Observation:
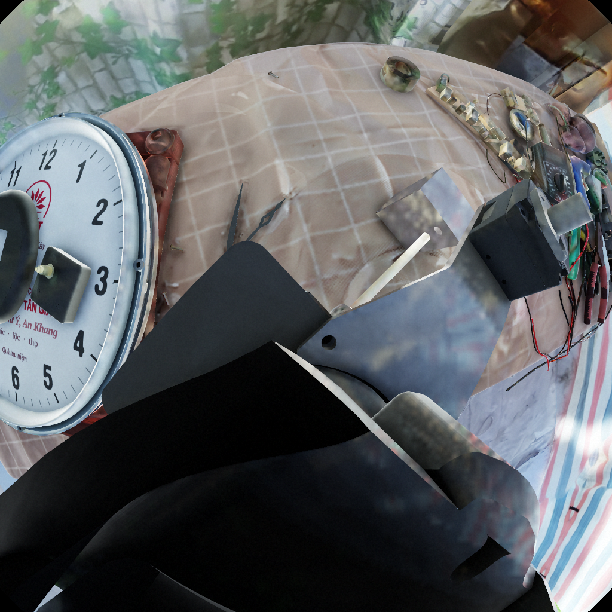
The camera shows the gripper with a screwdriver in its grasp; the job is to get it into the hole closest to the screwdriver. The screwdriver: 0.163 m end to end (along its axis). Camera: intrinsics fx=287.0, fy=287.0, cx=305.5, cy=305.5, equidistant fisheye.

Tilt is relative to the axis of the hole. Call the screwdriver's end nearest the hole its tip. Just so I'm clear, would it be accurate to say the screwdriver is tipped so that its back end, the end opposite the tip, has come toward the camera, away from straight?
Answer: Yes
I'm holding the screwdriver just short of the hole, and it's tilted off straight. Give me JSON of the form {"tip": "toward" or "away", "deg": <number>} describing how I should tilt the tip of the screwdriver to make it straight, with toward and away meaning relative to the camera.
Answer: {"tip": "toward", "deg": 7}
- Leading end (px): [426, 236]
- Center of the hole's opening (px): [438, 230]
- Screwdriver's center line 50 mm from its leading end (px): [385, 281]
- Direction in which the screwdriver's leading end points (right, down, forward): [0.70, -0.68, 0.21]
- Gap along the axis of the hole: 10.8 mm
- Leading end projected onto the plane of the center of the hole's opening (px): [434, 227]
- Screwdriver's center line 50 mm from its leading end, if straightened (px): [382, 283]
